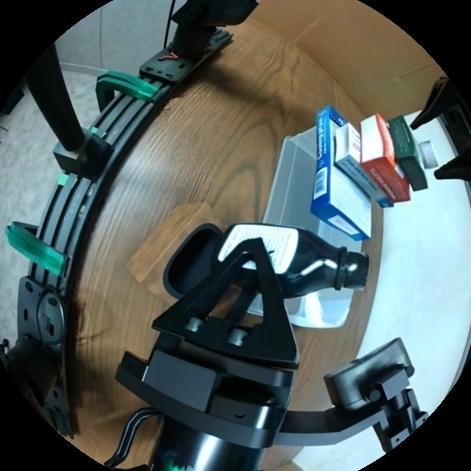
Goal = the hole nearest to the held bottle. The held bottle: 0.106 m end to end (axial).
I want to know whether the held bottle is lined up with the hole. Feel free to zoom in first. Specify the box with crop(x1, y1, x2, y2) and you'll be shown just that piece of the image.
crop(90, 110, 370, 390)
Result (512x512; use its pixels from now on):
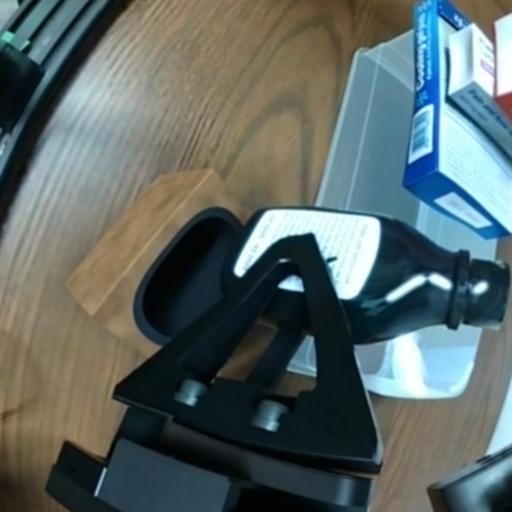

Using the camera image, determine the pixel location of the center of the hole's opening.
(196, 276)

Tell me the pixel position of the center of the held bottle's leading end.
(248, 257)

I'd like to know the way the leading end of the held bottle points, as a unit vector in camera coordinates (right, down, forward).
[-0.85, -0.10, 0.51]

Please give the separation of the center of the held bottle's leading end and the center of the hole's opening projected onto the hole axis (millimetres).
8

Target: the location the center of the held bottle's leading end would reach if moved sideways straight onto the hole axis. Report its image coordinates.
(206, 280)

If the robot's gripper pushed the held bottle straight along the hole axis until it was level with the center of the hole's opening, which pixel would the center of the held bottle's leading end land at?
(237, 254)

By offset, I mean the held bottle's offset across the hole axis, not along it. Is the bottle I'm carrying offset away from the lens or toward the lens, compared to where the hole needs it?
It's offset away from the lens.

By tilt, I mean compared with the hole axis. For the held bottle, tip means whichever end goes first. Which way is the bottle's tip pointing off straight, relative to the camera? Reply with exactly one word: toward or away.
toward
